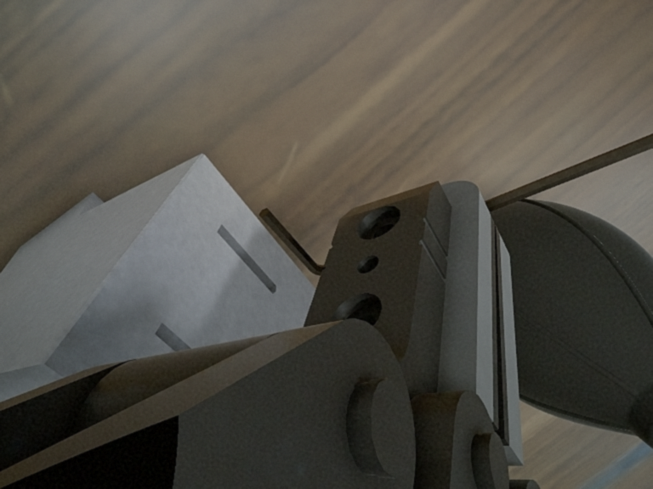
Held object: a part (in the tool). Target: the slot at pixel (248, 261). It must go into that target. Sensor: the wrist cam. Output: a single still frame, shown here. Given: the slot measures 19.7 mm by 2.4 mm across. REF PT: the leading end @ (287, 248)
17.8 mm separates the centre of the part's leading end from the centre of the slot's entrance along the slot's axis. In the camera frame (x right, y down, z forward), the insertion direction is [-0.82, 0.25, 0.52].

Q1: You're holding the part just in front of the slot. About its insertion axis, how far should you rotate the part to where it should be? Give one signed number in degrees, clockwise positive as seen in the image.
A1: +11.2°
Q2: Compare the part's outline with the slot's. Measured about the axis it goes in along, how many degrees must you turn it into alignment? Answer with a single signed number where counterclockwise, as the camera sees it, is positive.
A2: -11.2 degrees
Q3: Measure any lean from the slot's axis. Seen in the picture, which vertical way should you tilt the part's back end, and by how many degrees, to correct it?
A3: Down, 5.4°
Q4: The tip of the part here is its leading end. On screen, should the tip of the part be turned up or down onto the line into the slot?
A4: up
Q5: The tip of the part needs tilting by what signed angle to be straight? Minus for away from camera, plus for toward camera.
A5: -10.0°
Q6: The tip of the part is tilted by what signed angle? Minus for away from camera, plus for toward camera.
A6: +10.0°
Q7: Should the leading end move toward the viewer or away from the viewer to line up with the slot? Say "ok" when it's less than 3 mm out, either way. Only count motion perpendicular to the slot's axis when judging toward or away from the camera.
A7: Away
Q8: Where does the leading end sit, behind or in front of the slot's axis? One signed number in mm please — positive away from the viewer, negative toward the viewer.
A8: -9.9
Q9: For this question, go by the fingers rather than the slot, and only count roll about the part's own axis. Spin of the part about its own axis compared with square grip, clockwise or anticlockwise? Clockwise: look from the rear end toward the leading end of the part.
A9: Anticlockwise
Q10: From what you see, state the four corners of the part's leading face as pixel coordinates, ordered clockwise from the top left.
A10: (255, 212), (315, 272), (315, 280), (255, 220)
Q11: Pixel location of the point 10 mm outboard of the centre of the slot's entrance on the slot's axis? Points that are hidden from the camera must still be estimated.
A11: (285, 249)
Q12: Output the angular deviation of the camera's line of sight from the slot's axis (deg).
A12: 49.2 degrees
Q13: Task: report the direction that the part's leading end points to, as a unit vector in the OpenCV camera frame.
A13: [-0.86, 0.36, 0.37]
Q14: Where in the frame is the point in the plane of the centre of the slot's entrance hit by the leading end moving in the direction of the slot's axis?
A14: (216, 270)
